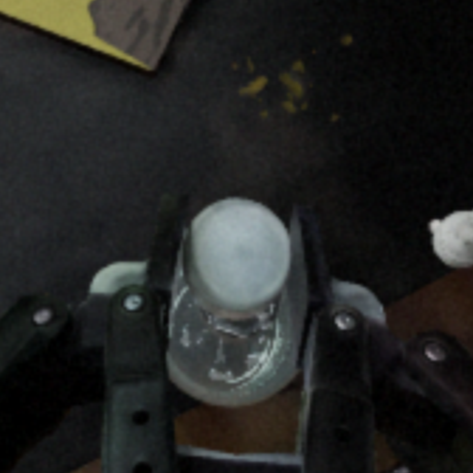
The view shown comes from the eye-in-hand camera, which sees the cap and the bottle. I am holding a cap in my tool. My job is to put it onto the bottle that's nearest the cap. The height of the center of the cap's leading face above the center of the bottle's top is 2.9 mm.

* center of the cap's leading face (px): [235, 262]
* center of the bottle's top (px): [241, 287]
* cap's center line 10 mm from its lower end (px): [237, 252]
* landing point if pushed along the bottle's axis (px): [234, 263]
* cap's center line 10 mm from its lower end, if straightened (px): [237, 257]
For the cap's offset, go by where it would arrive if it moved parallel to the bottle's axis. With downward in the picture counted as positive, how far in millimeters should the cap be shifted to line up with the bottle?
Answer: +6.1 mm
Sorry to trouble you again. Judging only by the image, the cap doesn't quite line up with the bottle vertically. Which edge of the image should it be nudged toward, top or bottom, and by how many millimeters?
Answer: Bottom, 6.1 mm
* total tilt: 6°
